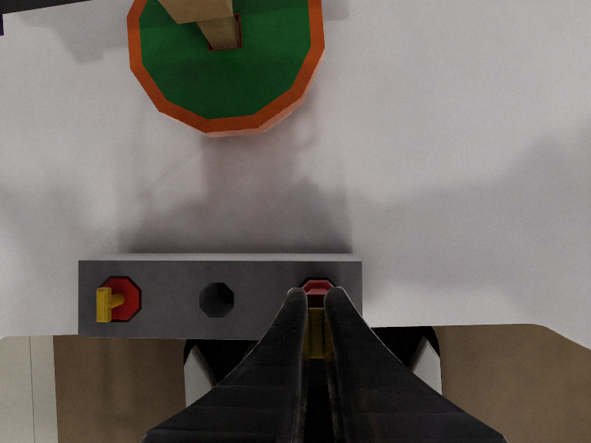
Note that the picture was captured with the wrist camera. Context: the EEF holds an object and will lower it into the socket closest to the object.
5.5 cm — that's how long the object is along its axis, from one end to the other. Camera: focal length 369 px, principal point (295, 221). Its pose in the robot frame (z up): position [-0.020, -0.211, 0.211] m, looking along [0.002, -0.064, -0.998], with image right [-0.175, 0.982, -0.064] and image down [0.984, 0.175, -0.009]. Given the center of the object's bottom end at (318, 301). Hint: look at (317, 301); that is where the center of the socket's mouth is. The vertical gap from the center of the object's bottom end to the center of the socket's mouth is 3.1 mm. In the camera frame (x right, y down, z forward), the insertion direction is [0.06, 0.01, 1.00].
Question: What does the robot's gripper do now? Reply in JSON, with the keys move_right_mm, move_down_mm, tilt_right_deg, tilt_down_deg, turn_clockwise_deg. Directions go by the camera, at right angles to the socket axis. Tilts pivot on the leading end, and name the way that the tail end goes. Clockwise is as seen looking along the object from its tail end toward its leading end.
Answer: {"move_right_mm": -0.6, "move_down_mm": 0.6, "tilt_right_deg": 0, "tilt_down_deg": 1, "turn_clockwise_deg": 0}

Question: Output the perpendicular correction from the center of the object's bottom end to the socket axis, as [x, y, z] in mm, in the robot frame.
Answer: [0.7, -0.5, 0.0]

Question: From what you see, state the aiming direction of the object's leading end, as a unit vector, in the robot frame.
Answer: [0.02, 0.01, -1.00]

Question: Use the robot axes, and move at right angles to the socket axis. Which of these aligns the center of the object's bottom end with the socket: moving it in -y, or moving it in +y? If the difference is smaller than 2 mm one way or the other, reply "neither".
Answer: neither
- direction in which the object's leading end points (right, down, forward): [0.07, 0.04, 1.00]
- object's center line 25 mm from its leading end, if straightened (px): (318, 315)
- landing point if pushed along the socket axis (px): (318, 299)
